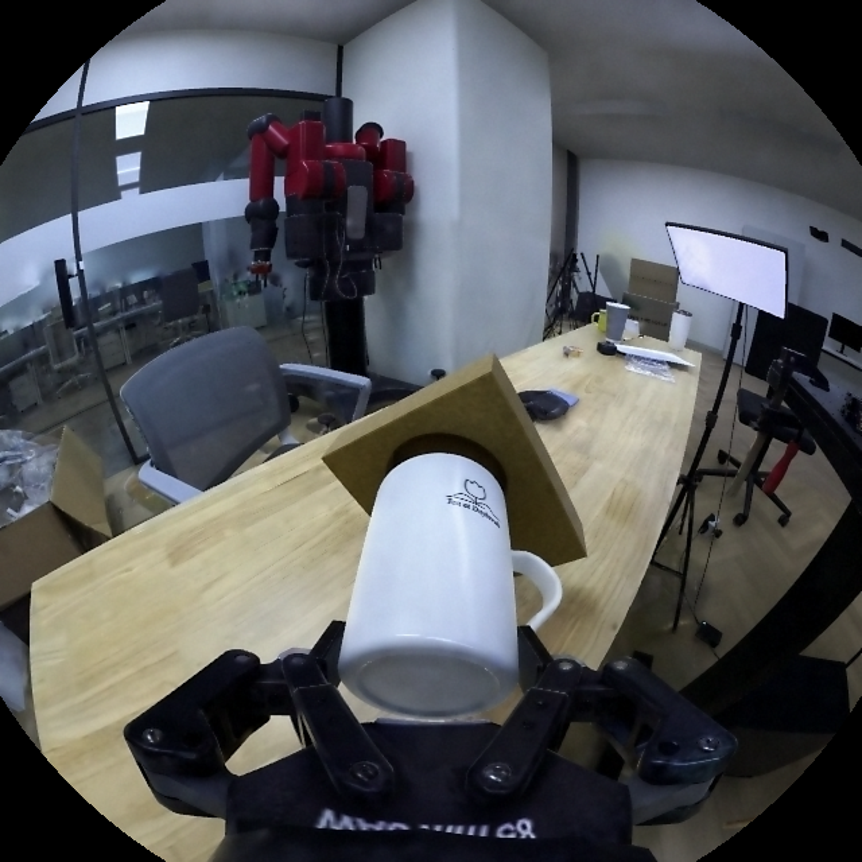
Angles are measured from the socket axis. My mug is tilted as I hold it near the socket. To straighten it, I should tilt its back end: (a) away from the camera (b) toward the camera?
a
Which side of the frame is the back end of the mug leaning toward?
Right
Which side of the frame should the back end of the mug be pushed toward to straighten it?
Left
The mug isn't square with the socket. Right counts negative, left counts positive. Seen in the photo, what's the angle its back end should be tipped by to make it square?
6°
